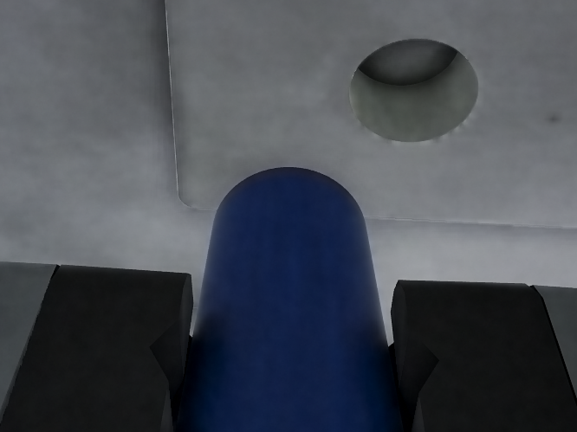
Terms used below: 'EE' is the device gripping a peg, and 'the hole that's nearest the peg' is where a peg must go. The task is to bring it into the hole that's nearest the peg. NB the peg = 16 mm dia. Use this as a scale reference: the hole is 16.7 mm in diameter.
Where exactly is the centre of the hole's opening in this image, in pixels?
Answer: (413, 93)

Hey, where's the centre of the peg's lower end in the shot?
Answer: (289, 234)

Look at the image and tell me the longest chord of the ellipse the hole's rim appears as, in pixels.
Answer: 128 px

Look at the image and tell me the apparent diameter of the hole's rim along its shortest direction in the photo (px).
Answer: 101 px

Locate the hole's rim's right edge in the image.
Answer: (478, 89)

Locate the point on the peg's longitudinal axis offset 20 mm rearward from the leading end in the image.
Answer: (289, 372)

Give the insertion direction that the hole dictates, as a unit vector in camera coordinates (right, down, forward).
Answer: [0.07, -0.51, 0.86]

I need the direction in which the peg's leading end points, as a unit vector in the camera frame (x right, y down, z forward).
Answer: [0.04, -0.27, 0.96]

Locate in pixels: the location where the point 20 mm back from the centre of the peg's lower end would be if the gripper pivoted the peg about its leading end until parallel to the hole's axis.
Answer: (281, 419)

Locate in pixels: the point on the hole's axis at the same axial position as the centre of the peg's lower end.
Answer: (441, 247)

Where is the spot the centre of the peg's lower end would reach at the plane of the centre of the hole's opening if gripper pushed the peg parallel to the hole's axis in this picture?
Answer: (295, 84)

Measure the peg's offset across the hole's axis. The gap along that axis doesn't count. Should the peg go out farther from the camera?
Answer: Yes

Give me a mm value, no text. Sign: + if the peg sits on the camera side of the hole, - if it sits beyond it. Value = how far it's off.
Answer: 2.6

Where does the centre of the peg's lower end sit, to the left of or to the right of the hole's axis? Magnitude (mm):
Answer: Left, 15.6 mm

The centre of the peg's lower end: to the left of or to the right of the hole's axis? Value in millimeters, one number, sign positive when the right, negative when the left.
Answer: -15.6

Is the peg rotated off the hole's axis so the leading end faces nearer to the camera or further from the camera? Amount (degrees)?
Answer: Further, 15°

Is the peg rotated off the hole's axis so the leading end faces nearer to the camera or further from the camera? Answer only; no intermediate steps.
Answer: Further

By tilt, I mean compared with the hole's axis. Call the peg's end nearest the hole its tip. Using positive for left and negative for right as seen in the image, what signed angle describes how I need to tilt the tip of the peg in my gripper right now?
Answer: -3°
